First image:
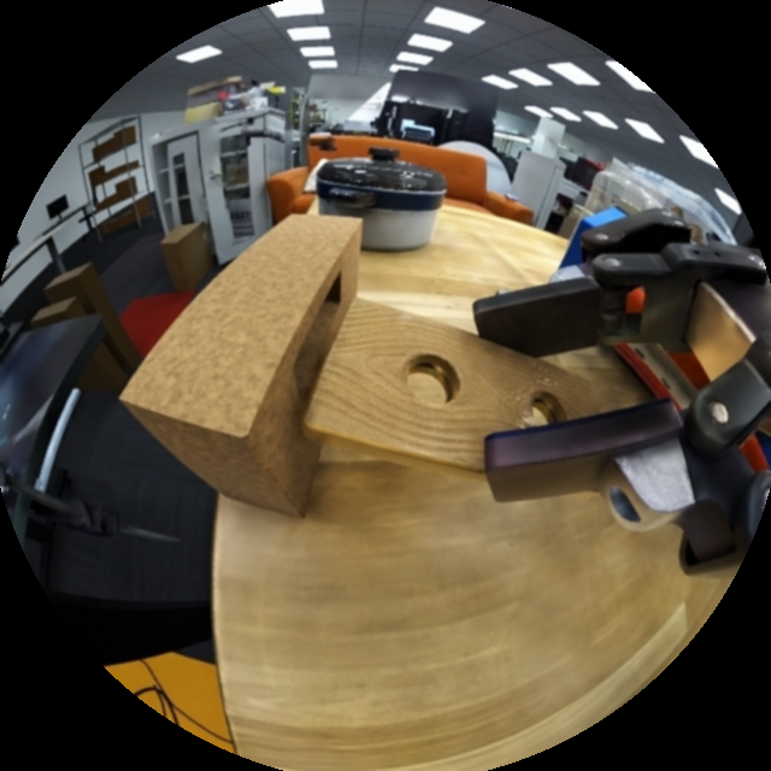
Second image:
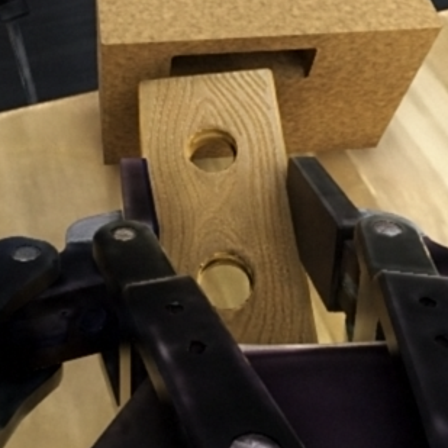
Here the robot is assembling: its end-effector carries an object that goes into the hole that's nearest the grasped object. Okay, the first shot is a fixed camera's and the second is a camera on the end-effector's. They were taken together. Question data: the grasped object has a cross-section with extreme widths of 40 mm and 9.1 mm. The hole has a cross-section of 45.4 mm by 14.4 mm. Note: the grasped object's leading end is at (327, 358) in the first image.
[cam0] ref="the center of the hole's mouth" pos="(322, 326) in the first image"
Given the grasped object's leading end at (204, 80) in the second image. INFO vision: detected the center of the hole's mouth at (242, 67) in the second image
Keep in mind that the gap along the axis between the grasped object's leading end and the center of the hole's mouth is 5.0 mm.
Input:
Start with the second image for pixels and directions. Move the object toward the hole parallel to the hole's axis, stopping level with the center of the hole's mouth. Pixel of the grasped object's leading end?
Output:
(201, 68)
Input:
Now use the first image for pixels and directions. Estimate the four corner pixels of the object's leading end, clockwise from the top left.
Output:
(351, 294), (348, 315), (301, 437), (297, 424)
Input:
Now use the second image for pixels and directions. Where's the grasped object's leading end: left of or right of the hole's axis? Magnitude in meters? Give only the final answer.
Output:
0.0121 m left
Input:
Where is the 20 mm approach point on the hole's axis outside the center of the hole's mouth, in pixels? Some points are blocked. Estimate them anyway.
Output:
(255, 118)
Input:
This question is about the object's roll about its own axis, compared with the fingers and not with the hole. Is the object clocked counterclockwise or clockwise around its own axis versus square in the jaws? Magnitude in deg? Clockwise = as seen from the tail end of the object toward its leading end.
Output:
9° counterclockwise
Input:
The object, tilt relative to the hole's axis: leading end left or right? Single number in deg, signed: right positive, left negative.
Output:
5
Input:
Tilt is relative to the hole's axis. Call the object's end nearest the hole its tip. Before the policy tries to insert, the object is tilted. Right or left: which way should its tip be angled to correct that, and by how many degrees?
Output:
Left, 5 degrees
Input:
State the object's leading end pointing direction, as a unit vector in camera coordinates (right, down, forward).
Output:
[-0.02, -0.83, 0.56]
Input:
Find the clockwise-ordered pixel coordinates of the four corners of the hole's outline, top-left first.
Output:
(171, 55), (318, 47), (307, 78), (168, 86)
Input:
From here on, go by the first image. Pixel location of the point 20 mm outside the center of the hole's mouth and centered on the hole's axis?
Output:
(391, 336)
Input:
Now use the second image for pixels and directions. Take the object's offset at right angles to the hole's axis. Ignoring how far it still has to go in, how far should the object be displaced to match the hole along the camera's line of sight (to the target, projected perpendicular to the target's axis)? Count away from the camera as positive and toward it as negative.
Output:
+4.0 mm
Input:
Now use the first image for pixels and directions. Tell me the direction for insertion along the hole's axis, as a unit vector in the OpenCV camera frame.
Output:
[-0.99, -0.16, -0.02]
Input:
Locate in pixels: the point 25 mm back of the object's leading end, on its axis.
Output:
(423, 386)
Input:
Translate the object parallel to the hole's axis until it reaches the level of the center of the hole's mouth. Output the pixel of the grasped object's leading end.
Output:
(308, 355)
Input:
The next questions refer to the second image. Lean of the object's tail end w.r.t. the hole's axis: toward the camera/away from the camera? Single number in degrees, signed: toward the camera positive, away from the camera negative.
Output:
-4
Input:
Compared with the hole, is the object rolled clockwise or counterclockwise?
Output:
counterclockwise
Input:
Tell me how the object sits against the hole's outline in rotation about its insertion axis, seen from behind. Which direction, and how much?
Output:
Counterclockwise, 9 degrees
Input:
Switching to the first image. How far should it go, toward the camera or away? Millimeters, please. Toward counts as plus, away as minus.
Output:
-9.5 mm
